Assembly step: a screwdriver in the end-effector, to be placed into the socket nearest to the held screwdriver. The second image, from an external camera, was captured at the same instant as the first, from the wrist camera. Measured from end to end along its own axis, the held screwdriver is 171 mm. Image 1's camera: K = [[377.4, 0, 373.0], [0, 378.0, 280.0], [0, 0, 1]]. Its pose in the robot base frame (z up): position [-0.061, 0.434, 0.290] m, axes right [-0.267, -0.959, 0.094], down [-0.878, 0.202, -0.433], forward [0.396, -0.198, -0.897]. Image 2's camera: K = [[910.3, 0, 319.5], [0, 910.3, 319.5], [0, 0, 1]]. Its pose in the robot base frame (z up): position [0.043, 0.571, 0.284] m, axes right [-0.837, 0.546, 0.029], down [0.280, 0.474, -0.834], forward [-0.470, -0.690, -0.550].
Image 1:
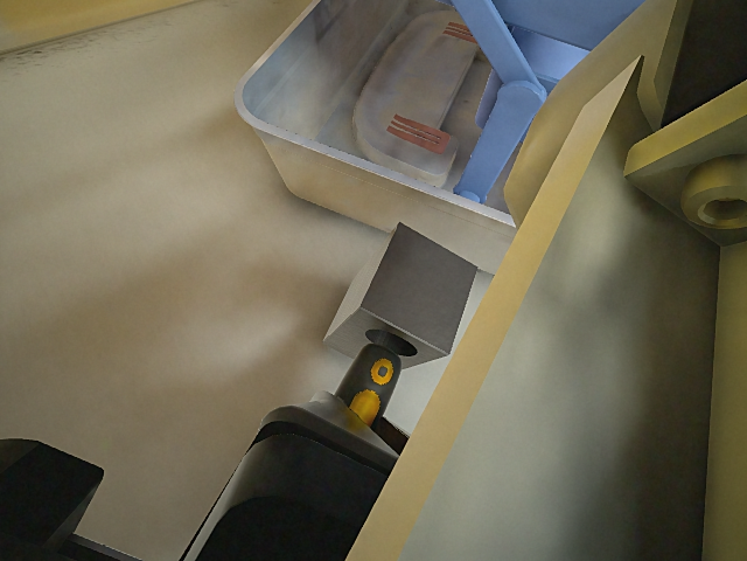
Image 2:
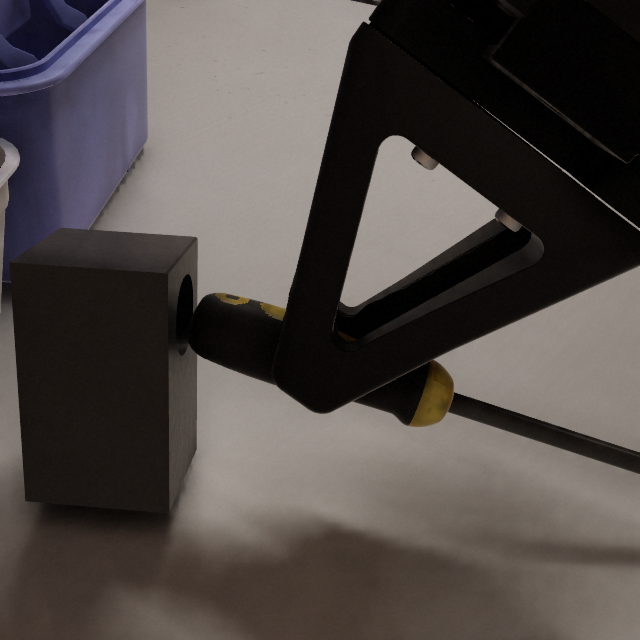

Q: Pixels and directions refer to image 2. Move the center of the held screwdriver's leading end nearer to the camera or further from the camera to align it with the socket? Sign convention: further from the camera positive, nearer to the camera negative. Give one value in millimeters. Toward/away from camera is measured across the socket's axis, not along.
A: 0.3
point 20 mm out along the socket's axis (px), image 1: [367, 400]
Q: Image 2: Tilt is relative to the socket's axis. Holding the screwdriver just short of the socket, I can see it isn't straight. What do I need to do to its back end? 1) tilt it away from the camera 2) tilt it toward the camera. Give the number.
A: 2
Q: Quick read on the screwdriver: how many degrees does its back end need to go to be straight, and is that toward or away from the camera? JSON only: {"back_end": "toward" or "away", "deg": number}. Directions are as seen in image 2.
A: {"back_end": "toward", "deg": 4}
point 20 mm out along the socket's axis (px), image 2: [270, 321]
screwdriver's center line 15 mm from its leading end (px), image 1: [366, 389]
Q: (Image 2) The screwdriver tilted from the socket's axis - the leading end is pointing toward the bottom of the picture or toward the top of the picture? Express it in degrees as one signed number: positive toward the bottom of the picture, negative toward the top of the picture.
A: -14
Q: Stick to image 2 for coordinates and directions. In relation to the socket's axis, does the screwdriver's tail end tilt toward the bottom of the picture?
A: yes
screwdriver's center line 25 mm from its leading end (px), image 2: [294, 351]
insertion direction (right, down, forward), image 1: [0.38, -0.82, 0.43]
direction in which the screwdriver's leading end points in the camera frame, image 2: [-0.95, -0.31, -0.02]
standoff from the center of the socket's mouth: 1.9 mm
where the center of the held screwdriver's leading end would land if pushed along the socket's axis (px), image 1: [388, 342]
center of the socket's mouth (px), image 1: [390, 343]
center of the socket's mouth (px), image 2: [185, 314]
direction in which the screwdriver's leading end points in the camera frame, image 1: [0.46, -0.87, 0.20]
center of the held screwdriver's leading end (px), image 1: [386, 347]
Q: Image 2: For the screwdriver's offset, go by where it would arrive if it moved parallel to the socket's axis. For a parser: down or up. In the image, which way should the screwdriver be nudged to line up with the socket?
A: up
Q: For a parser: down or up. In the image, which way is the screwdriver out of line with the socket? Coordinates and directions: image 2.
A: down
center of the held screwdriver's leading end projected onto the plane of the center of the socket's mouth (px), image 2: [184, 317]
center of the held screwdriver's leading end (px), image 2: [192, 318]
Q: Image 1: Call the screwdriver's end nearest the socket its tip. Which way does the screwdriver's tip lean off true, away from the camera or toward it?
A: Toward
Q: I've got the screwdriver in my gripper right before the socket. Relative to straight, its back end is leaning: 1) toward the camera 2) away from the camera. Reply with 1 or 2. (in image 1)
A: 2
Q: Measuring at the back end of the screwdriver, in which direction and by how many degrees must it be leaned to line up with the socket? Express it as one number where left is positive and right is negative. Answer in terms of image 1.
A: -4°
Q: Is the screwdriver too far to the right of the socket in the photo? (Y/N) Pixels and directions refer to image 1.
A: N
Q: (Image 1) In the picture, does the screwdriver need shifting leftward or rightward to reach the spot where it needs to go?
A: It needs shifting rightward.
